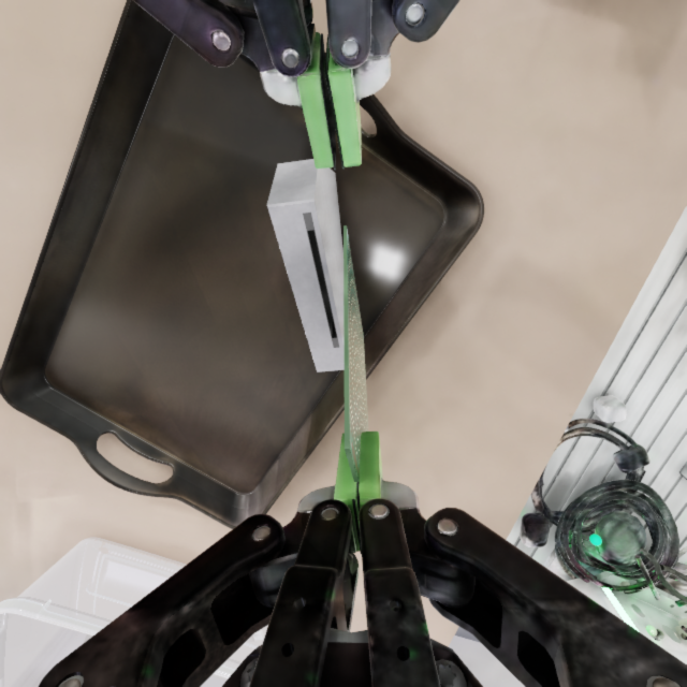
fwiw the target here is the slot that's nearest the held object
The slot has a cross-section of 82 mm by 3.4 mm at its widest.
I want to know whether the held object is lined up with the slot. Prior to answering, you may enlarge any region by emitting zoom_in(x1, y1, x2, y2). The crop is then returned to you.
zoom_in(160, 190, 500, 530)
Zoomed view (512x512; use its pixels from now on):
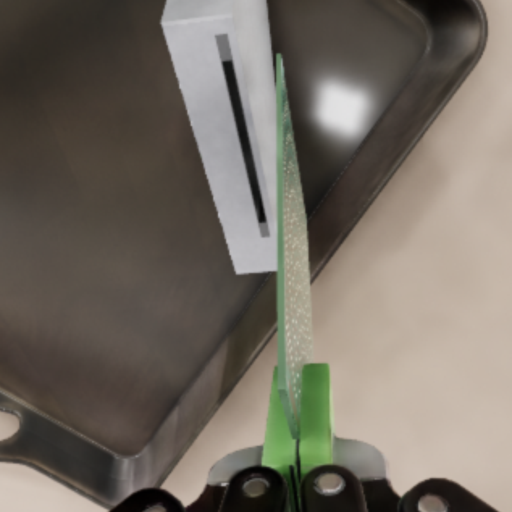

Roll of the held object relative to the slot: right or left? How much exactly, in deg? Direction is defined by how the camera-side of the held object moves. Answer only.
1° left

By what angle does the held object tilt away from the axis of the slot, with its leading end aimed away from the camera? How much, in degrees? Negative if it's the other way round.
1

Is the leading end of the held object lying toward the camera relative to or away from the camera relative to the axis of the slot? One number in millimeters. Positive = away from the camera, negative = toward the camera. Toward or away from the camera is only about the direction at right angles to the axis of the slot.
-6.9

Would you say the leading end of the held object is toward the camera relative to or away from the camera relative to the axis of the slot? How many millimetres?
6.9 mm toward

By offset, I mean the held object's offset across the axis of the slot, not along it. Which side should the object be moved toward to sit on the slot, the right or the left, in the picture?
left

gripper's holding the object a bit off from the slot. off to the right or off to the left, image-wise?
to the right
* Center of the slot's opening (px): (247, 152)
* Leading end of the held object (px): (293, 148)
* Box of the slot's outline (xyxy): [221, 60, 266, 222]
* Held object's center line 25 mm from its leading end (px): (294, 193)
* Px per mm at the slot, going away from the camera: 2.0
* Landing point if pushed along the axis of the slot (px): (293, 139)
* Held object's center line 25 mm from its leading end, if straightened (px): (294, 194)
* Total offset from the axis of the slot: 19.1 mm
